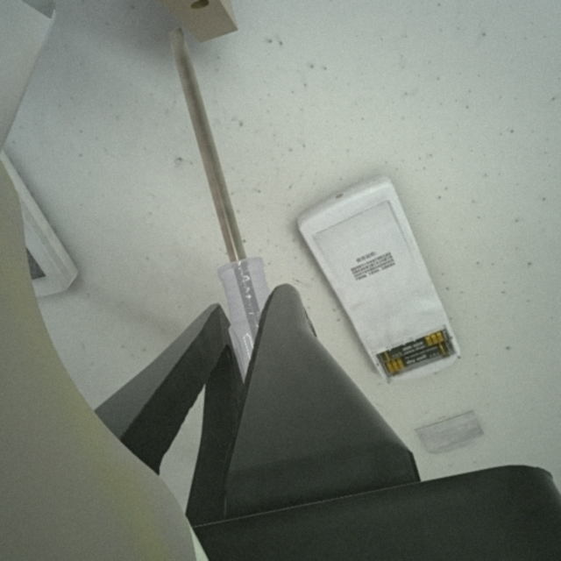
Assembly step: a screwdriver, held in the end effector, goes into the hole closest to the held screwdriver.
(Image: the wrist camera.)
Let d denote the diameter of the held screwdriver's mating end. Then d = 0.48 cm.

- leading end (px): x=175, y=30
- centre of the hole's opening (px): x=199, y=4
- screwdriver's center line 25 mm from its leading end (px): x=196, y=110
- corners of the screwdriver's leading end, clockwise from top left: x=167, y=32, x=180, y=26, x=182, y=29, x=169, y=34
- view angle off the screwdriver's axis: 53°
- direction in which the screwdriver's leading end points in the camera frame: [-0.27, -0.96, 0.08]
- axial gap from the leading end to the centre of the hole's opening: 6.1 mm
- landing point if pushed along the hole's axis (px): x=168, y=8

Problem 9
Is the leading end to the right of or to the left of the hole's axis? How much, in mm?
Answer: 9.1 mm left

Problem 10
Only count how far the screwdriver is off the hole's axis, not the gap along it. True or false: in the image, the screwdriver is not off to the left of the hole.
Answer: False

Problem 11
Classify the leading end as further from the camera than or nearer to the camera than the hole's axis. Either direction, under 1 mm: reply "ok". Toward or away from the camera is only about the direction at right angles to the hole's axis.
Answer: nearer

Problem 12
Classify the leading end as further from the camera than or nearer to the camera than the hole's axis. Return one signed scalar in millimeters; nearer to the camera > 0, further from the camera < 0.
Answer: 3.0

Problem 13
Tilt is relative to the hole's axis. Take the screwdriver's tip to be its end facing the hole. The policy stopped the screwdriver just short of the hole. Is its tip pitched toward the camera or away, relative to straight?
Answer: Its tip is pitched away from the camera.

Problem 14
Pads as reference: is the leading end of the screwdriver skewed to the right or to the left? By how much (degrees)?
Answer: 0°

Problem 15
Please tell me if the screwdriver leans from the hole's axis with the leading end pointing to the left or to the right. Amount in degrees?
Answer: 0°

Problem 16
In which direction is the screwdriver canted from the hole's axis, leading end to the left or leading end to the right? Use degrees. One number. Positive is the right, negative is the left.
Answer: 0

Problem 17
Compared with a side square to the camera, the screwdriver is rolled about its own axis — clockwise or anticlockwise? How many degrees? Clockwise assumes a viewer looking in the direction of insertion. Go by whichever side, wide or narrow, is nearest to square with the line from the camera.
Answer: Can't tell exactly from this view: somewhere between 6° anticlockwise and 35° anticlockwise. A closer look or another angle would help.
